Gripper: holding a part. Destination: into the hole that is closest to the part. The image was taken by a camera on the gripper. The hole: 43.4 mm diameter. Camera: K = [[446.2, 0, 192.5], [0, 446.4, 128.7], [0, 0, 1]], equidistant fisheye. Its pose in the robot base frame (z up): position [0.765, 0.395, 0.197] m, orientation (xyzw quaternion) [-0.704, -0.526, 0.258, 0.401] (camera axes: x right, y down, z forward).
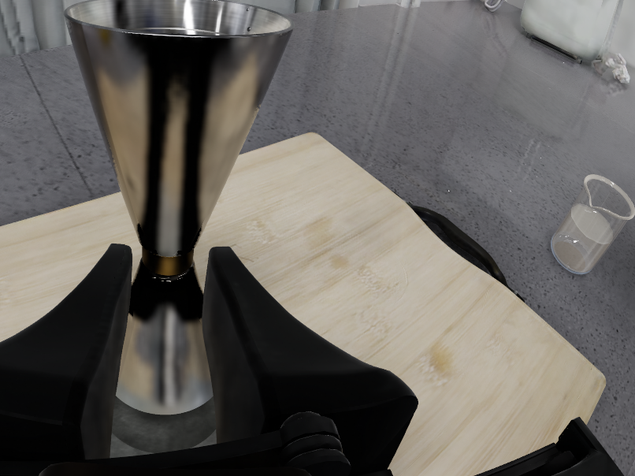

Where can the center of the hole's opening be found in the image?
(161, 393)
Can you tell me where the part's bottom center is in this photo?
(163, 363)
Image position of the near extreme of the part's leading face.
(163, 415)
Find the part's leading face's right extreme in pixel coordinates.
(225, 363)
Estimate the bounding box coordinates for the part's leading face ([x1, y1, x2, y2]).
[102, 319, 225, 414]
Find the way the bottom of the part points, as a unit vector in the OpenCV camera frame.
[-0.06, 0.91, 0.41]
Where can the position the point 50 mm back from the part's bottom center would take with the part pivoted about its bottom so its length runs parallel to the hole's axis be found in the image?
(165, 275)
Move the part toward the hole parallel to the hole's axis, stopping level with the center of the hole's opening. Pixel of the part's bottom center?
(163, 368)
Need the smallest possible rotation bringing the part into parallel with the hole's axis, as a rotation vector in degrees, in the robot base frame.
[3, 8, 0]
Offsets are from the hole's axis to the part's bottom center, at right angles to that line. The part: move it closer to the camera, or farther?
Closer
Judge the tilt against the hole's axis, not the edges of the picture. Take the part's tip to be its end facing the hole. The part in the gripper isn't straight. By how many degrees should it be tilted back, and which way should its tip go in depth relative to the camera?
9°, tip away from the camera
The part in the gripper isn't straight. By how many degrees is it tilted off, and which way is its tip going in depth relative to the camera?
9°, tip toward the camera
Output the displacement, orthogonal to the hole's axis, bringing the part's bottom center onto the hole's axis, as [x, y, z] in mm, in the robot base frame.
[9.4, -3.4, 0.0]
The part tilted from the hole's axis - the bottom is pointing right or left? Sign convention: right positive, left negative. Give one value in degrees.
-1
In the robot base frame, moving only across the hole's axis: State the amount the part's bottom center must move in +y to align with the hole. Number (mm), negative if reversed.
-3.4
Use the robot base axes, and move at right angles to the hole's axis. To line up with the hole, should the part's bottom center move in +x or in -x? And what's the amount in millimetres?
+x, 9.4 mm
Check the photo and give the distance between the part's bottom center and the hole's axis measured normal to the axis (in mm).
10.0 mm
